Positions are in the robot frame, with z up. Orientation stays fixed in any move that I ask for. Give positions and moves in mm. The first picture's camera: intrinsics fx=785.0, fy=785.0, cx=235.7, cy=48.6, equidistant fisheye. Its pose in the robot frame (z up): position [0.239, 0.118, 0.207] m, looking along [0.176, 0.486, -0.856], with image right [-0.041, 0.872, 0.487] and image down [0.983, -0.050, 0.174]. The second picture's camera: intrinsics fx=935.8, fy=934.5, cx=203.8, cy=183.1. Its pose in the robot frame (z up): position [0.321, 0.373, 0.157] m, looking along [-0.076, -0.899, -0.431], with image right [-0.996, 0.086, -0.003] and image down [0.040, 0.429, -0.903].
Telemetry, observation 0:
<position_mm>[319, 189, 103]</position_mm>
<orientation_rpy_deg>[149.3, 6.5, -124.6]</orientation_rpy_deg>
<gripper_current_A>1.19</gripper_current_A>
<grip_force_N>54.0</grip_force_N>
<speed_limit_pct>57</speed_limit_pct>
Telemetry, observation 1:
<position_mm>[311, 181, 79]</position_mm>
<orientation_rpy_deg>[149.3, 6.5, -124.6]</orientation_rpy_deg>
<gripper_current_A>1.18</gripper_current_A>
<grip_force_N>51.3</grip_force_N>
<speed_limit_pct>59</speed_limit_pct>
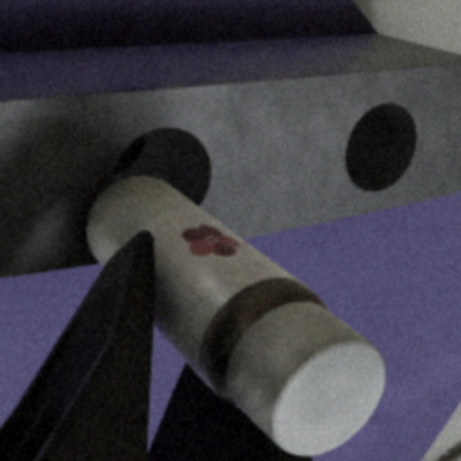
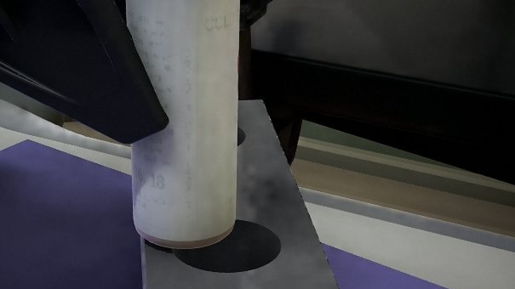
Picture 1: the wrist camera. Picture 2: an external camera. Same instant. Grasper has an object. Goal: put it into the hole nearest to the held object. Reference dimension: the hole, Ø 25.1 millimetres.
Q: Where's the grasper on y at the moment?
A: 181
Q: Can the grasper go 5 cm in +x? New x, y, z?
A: [361, 181, 79]
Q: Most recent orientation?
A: [149.3, 6.5, -124.6]
